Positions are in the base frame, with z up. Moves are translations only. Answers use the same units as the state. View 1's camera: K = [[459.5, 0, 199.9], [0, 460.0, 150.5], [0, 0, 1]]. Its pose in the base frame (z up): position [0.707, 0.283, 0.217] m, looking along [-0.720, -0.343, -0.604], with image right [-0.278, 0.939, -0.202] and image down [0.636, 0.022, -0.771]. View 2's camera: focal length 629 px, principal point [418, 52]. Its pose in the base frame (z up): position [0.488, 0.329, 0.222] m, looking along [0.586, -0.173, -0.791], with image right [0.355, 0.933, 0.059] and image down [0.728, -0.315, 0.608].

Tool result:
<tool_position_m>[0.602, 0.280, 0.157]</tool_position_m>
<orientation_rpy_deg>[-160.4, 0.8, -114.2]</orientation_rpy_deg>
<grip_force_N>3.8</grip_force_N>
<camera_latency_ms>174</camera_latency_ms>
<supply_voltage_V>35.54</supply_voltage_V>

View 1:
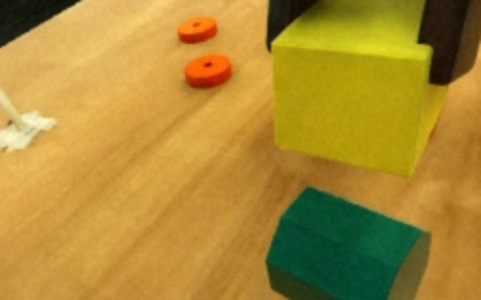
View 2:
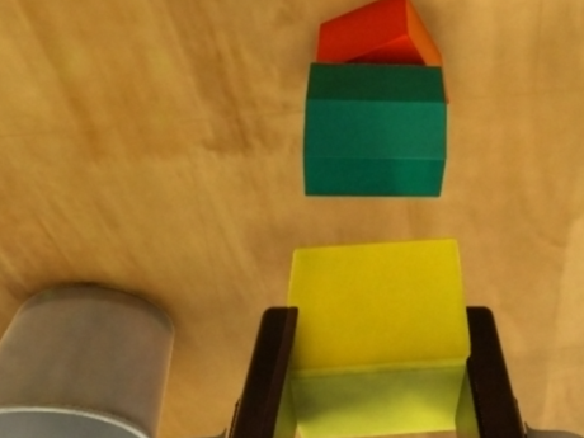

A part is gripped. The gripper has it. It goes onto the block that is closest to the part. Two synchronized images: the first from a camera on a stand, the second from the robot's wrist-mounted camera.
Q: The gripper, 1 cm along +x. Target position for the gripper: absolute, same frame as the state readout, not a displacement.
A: [0.612, 0.280, 0.157]
